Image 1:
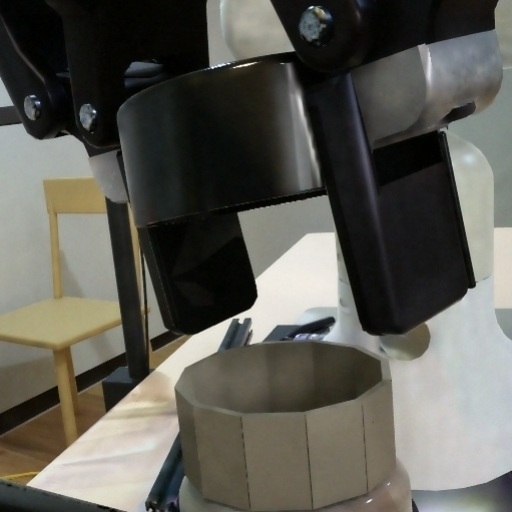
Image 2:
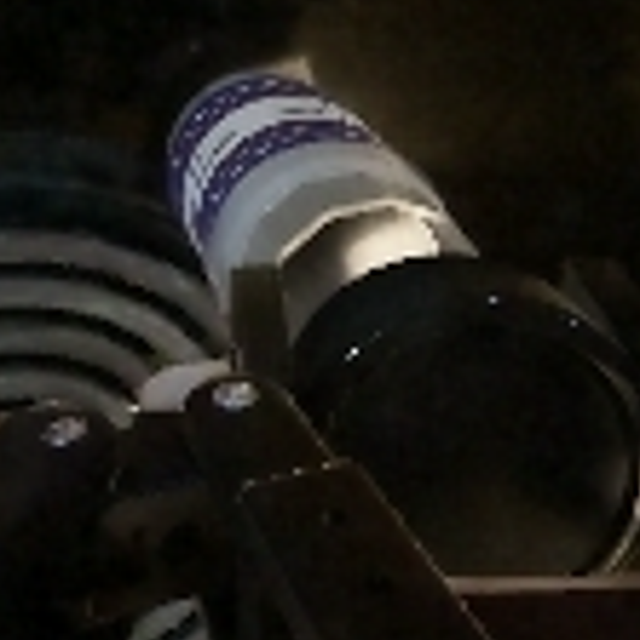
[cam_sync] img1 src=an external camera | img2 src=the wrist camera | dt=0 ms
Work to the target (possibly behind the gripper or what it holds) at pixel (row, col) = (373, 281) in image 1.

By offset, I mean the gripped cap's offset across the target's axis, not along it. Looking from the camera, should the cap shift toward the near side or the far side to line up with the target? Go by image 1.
Far side
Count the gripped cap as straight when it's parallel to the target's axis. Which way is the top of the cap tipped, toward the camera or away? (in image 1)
away
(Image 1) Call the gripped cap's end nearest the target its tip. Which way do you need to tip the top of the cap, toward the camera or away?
toward
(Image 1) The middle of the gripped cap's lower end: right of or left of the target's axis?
Left
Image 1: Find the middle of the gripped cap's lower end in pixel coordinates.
[261, 210]
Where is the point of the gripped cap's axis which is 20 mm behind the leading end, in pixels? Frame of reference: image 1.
[245, 92]
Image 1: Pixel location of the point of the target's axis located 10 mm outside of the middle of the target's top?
[277, 321]
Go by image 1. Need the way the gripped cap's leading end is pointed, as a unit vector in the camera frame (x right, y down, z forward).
[0.15, 0.99, 0.08]
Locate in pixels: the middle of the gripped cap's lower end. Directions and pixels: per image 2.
[440, 407]
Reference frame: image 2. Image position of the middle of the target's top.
[375, 314]
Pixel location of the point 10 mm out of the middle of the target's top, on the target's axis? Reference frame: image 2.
[393, 337]
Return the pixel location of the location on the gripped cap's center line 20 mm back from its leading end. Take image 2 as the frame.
[474, 473]
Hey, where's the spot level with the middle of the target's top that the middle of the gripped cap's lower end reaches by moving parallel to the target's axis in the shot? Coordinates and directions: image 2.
[377, 324]
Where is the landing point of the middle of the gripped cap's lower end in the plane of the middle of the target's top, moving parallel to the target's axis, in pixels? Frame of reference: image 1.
[276, 376]
